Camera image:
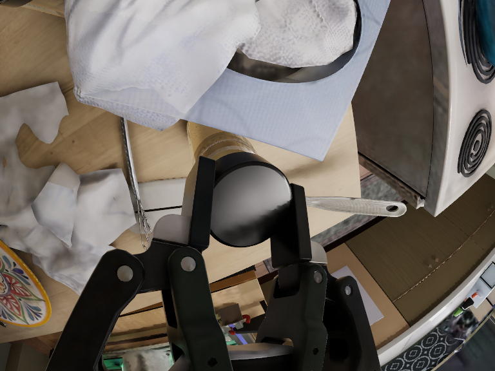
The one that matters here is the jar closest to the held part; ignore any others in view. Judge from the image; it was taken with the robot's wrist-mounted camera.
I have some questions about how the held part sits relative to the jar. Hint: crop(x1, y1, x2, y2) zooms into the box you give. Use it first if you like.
crop(160, 120, 330, 290)
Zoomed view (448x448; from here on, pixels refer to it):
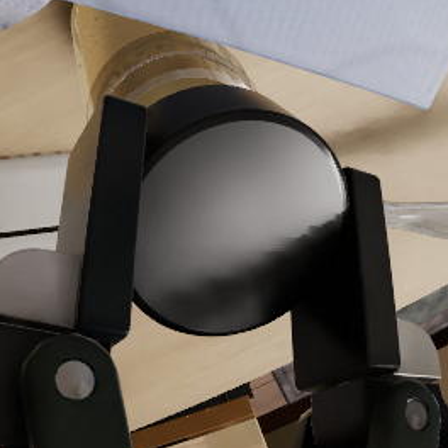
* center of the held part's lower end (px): (208, 195)
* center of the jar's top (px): (188, 149)
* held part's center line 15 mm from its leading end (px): (236, 231)
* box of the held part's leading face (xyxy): [95, 84, 311, 294]
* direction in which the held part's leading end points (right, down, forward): [-0.34, -0.35, 0.87]
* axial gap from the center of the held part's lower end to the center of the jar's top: 21 mm
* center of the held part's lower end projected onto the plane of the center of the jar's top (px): (184, 143)
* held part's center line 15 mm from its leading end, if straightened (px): (230, 242)
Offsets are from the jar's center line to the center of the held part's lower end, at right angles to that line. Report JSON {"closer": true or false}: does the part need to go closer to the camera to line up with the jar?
{"closer": false}
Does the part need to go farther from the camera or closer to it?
Farther from the camera, by 2 mm.
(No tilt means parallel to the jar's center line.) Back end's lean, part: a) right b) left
a
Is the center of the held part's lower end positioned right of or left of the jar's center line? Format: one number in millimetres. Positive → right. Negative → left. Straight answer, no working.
0
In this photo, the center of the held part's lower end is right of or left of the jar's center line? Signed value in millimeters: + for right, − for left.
0
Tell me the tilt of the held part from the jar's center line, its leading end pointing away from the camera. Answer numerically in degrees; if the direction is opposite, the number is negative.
6
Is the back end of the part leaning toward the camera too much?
Yes
